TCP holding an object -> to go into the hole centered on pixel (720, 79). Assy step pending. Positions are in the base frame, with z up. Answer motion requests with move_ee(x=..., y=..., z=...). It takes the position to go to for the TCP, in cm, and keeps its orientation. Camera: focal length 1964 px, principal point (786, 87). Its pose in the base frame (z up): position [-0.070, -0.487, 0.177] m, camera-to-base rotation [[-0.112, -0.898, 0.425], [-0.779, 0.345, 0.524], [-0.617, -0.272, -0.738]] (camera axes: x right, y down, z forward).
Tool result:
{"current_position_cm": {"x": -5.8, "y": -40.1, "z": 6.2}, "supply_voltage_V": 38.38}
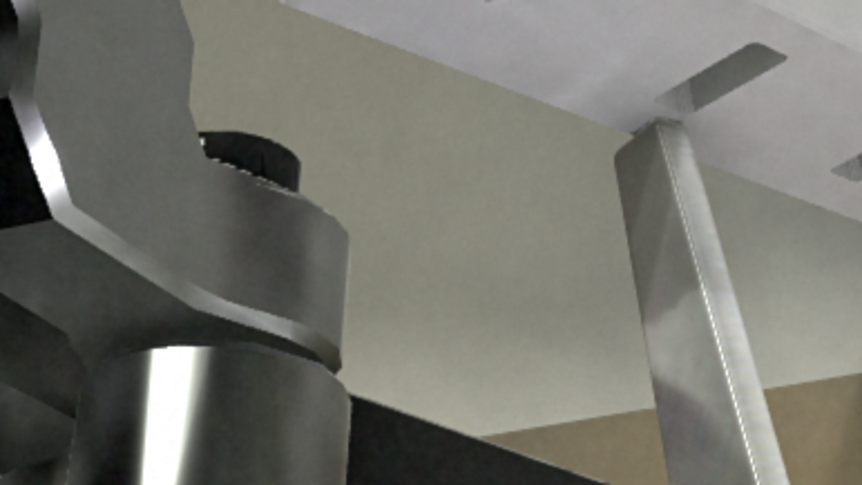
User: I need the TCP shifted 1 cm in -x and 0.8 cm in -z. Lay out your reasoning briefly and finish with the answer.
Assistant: Now at {"x": -5.8, "y": -40.1, "z": 6.2}
Move by {"x": -1.0, "y": 0.0, "z": -0.8}
x: -5.8 - 1.0 = -6.8
y: -40.1 + 0.0 = -40.1
z: 6.2 - 0.8 = 5.4
Answer: move_ee(x=-6.8, y=-40.1, z=5.4)
